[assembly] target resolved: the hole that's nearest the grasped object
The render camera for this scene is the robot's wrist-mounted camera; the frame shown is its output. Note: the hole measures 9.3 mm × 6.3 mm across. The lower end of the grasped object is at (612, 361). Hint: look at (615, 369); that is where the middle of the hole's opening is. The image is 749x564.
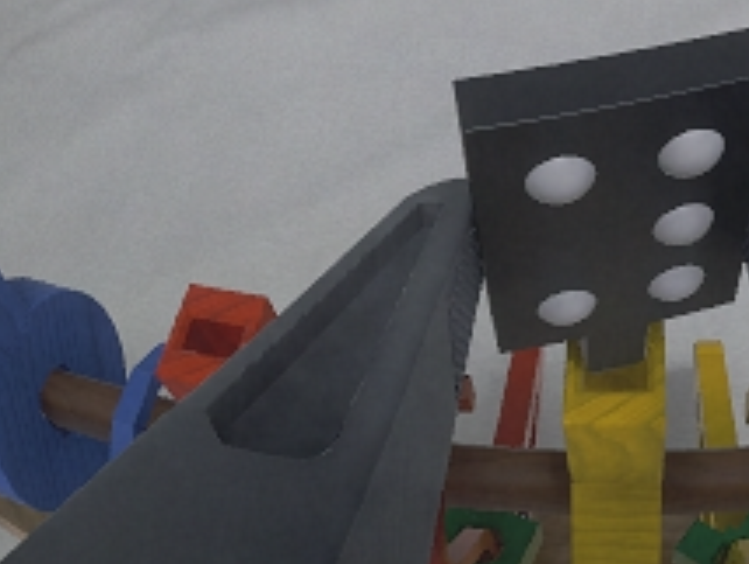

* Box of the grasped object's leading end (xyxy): [583, 344, 640, 378]
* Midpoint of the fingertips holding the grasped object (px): (615, 220)
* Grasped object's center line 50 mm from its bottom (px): (617, 127)
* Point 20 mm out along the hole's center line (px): (612, 298)
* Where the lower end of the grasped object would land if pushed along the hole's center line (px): (612, 371)
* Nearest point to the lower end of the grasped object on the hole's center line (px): (614, 359)
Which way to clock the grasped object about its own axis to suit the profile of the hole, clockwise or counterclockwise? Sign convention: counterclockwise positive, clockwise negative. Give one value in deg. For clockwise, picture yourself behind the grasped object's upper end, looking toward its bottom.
-16
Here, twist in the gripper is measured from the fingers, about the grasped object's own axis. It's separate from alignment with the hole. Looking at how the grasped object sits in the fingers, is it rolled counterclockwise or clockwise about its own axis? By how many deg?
Counterclockwise, 15 degrees
